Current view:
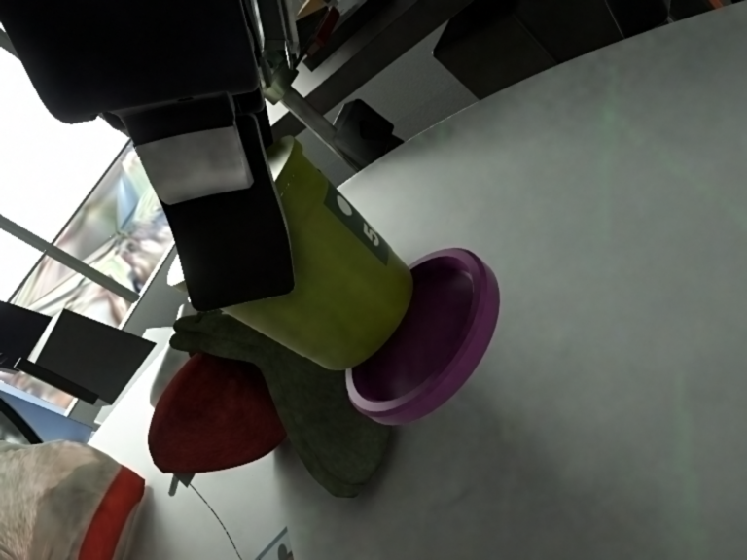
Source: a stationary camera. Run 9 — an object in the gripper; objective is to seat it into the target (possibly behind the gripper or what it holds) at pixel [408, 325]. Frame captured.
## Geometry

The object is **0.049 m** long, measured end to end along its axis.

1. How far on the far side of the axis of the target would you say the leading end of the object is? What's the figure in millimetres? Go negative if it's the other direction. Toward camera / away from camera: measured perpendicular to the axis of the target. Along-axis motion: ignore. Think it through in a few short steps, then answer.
Leading end at (366, 316), target at (408, 325)
Gap along the axis ≈ 2.4 mm
Pushed straight in, it lands at (372, 320)
Its miss has a component of 32.1 px away from the camera
Scale that way ≈ 1.79 px/mm
Offset = 32.1 / 1.79 = 17.9 mm
Answer: 17.9
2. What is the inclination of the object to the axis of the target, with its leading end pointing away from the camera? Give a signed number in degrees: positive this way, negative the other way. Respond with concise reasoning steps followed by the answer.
If it were straight, the object would be seen about 63° from end-on
It's seen about 62° from end-on
Its back end leans 63 - 62 = 1° toward the camera, so its leading end points away from the camera
Answer: 1
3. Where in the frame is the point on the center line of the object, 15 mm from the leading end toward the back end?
(328, 285)
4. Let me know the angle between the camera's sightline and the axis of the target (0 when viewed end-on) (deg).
59°
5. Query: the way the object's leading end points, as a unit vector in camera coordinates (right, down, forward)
[0.68, 0.59, 0.43]
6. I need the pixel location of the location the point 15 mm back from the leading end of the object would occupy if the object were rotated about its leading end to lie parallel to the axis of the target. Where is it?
(326, 288)
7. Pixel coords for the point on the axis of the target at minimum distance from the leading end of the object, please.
(401, 320)
